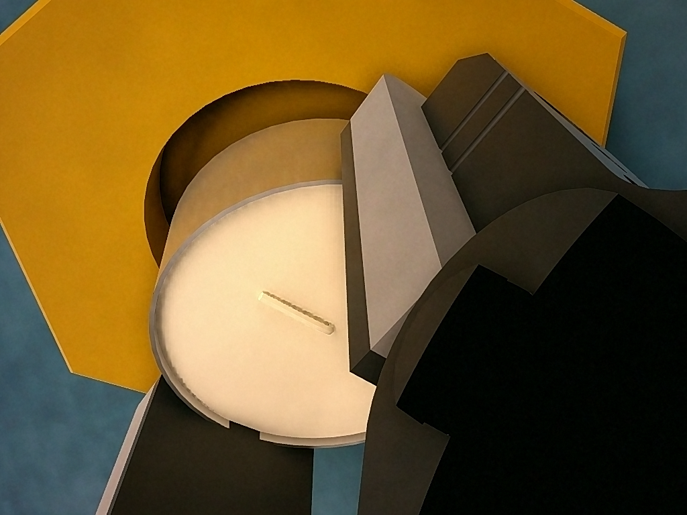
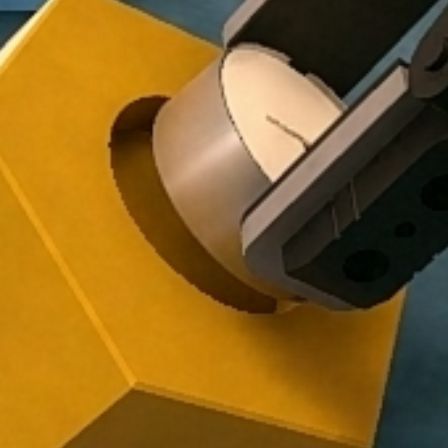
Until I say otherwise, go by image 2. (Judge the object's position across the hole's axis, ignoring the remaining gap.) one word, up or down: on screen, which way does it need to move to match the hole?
up
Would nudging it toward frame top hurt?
No
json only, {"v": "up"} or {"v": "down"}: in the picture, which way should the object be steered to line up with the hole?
{"v": "up"}
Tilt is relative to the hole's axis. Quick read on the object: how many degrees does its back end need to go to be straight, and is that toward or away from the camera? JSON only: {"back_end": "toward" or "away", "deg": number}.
{"back_end": "toward", "deg": 4}
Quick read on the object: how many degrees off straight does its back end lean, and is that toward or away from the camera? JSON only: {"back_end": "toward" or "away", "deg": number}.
{"back_end": "away", "deg": 4}
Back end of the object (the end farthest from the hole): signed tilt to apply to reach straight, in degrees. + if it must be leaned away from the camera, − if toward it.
-4°
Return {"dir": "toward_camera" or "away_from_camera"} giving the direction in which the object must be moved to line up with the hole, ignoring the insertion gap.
{"dir": "toward_camera"}
